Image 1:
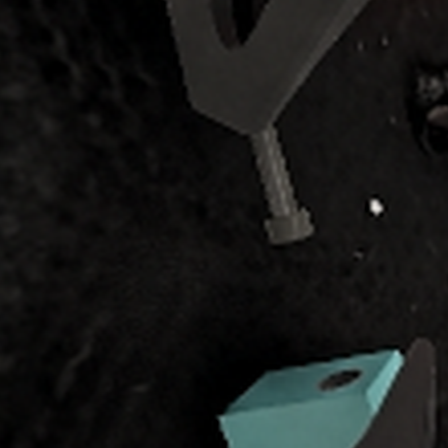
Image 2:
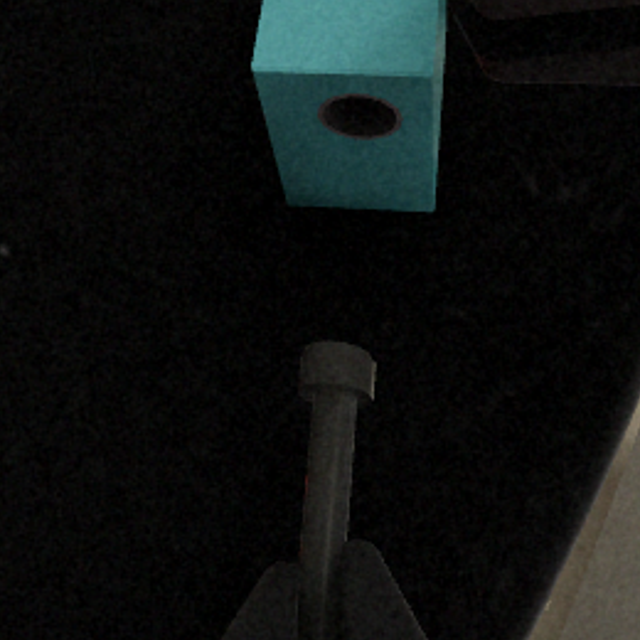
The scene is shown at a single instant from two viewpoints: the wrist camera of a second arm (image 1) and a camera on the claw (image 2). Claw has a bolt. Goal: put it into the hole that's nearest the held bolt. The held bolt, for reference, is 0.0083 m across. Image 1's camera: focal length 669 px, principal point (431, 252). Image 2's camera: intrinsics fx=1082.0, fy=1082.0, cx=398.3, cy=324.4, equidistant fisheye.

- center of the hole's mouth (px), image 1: (340, 379)
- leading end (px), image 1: (293, 240)
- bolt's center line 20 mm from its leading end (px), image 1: (264, 139)
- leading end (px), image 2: (339, 353)
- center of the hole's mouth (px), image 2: (359, 117)
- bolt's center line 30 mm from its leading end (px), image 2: (313, 625)
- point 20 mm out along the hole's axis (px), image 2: (344, 266)
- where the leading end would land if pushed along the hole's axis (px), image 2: (363, 118)
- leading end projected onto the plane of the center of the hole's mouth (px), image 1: (338, 380)

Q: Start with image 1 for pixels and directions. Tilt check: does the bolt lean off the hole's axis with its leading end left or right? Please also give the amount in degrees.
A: left, 2 deg

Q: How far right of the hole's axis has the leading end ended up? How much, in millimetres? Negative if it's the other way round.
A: -0.4

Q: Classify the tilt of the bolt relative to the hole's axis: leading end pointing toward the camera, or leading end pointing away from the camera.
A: away

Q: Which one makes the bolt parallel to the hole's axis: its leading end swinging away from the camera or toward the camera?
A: toward
